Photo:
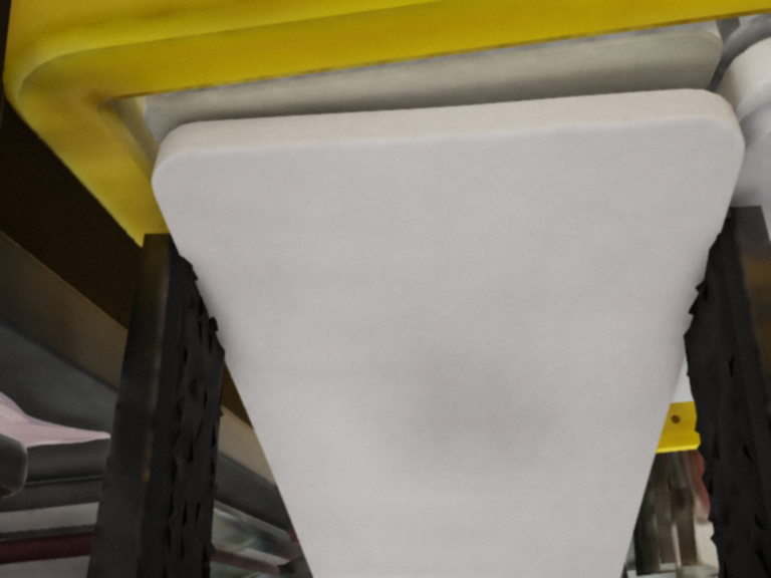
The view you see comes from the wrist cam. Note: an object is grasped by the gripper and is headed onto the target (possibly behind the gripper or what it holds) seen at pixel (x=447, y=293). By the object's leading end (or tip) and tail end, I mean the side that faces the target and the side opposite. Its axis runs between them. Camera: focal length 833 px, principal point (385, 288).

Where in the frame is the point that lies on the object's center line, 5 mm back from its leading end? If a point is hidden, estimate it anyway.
(457, 459)

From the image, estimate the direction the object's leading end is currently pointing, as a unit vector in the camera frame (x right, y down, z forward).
[0.02, -0.76, 0.65]

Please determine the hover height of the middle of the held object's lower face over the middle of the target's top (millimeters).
28.7 mm

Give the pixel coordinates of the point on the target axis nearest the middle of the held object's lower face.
(462, 432)

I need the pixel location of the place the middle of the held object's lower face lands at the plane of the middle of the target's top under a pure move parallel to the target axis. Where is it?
(441, 299)

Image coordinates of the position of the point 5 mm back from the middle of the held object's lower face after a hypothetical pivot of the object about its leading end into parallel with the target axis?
(459, 462)

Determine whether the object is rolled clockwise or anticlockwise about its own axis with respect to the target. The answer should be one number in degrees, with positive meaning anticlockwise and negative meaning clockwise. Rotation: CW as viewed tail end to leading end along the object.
-0.8

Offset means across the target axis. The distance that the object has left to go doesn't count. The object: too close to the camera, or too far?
Too far

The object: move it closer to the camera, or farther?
Closer

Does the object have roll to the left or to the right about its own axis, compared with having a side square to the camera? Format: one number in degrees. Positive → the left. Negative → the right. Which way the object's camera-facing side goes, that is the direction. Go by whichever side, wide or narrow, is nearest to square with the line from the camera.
0.9

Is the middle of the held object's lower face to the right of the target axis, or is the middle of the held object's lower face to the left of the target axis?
Left

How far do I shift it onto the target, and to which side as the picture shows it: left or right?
1.3 mm to the right

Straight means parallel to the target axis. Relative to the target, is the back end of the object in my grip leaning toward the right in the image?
No

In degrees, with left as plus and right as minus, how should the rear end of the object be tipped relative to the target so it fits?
-3.4°

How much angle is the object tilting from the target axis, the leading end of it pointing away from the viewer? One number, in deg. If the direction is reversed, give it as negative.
19.2

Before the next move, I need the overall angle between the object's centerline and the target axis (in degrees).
19.5°
